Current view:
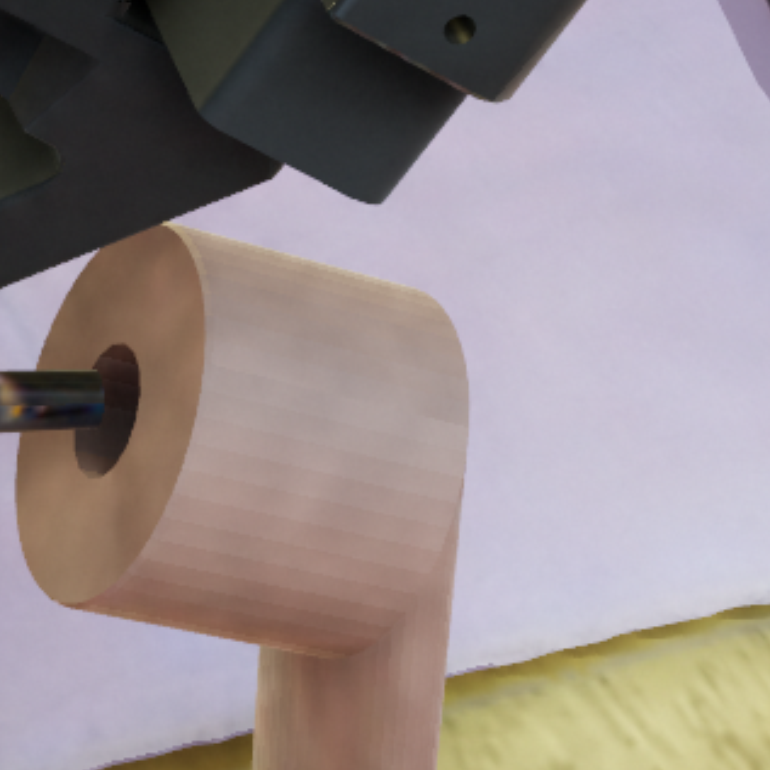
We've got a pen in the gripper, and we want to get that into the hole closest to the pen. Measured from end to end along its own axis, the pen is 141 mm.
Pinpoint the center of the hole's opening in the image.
(106, 410)
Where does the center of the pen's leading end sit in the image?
(96, 399)
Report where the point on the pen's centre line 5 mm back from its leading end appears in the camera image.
(44, 399)
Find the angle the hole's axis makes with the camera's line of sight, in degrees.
65
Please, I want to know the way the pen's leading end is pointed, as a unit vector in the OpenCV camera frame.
[0.89, 0.02, 0.45]
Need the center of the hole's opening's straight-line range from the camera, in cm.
33.8 cm
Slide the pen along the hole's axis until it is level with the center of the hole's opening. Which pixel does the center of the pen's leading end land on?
(120, 404)
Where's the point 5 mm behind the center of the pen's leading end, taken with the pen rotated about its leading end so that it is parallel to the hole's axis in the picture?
(48, 387)
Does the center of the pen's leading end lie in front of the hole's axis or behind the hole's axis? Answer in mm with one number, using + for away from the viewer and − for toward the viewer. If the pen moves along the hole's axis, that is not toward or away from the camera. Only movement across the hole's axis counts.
-2.6
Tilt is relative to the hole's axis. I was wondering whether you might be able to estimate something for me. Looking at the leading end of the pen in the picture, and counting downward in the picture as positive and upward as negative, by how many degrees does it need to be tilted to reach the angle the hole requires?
+13°
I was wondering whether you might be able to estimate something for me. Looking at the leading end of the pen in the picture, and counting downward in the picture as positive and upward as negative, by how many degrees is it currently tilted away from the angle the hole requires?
-13°
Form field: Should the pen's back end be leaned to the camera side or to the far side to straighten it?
The back end should be leaned 9° to the camera side.
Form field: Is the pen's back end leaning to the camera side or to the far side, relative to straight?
The back end leans 9° to the far side.
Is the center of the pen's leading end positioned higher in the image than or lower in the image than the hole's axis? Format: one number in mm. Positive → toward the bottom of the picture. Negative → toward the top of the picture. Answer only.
-0.8
